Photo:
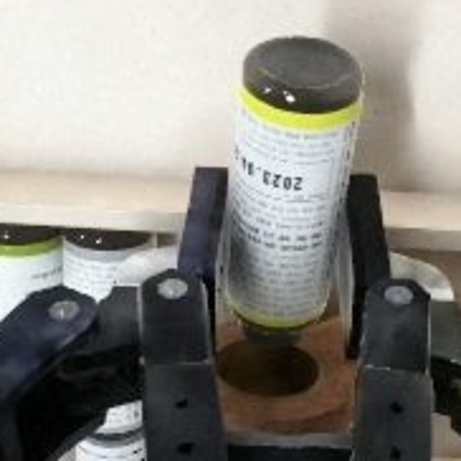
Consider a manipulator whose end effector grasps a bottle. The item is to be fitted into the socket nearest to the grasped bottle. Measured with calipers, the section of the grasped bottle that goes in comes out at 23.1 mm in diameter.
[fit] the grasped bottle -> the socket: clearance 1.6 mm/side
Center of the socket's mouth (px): [266, 366]
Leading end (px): [273, 324]
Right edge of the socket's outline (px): [319, 372]
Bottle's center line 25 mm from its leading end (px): [282, 243]
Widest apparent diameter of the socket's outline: 106 px
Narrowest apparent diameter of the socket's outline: 57 px
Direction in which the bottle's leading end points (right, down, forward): [-0.11, 0.74, 0.67]
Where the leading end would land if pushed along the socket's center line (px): [266, 378]

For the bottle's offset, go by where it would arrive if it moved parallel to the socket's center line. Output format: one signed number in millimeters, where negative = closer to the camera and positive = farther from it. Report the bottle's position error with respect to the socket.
-5

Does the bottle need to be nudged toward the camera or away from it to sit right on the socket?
Away from it

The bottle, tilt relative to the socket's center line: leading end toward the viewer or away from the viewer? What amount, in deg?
15.0 deg away

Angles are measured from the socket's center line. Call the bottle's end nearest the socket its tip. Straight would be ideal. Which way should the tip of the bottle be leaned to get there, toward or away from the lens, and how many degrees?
Toward the lens, 15.0°
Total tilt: 15.0 deg
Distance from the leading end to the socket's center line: 5 mm
